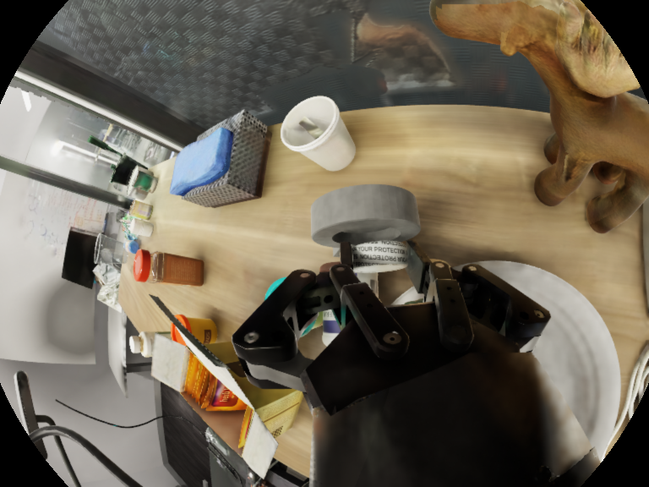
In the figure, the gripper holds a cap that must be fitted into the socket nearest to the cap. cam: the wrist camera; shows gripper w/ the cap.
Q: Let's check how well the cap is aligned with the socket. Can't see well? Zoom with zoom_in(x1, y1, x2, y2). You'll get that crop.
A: zoom_in(300, 160, 460, 320)
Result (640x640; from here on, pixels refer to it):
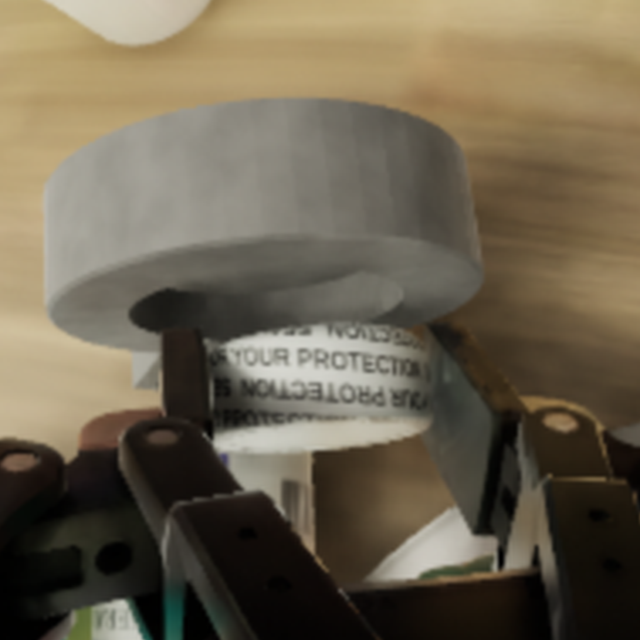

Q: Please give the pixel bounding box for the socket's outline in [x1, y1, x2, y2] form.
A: [129, 267, 402, 340]

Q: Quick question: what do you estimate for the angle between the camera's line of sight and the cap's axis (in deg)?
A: 77°

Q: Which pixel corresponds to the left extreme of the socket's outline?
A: (130, 321)

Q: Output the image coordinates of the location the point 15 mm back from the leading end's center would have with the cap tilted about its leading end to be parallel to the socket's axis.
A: (319, 435)

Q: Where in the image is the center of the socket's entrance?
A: (266, 309)

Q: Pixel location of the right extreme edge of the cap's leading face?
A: (422, 341)

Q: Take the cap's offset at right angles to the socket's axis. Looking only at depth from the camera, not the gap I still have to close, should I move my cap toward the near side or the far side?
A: Toward the near side.

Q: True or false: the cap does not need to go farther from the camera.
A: True

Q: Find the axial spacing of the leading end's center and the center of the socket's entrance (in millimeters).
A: 5 mm

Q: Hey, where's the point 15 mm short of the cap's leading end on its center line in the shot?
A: (319, 435)

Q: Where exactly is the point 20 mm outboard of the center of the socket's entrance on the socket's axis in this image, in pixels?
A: (275, 429)

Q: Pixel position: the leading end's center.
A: (313, 350)

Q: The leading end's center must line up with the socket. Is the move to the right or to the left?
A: Left

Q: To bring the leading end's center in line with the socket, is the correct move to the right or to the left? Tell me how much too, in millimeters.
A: Left, 7 mm

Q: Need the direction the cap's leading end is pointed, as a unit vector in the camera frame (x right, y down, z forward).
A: [-0.03, -0.97, 0.25]

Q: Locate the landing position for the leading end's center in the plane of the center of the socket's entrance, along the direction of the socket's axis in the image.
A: (310, 320)
